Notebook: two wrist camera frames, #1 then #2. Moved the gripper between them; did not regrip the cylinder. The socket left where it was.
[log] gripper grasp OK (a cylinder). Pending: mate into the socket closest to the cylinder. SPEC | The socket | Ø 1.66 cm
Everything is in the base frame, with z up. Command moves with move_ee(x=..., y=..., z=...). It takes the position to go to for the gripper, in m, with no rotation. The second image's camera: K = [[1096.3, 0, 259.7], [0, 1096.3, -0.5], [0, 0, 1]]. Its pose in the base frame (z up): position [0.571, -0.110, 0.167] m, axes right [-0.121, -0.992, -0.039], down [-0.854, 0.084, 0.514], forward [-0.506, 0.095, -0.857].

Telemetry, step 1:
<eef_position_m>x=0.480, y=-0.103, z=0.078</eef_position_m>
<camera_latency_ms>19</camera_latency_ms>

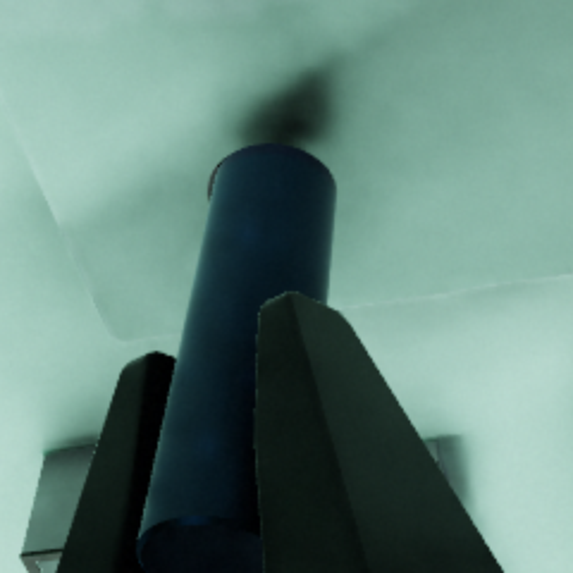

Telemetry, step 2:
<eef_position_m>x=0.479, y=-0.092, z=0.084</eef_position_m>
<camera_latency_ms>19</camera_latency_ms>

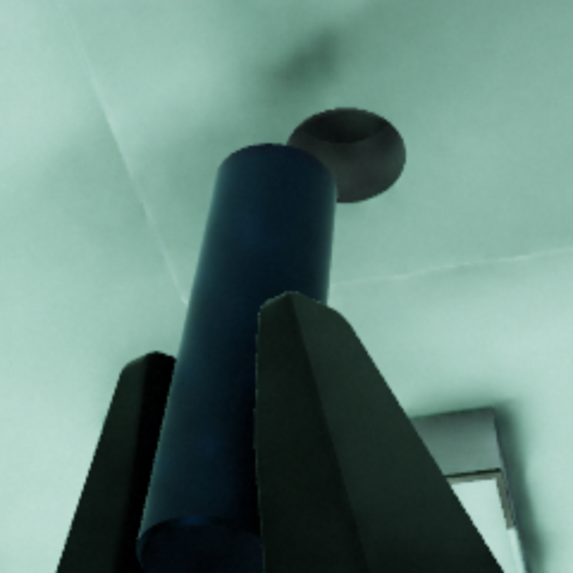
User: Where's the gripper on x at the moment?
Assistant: 0.479 m

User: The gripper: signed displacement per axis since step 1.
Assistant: x=-0.001, y=0.011, z=0.006
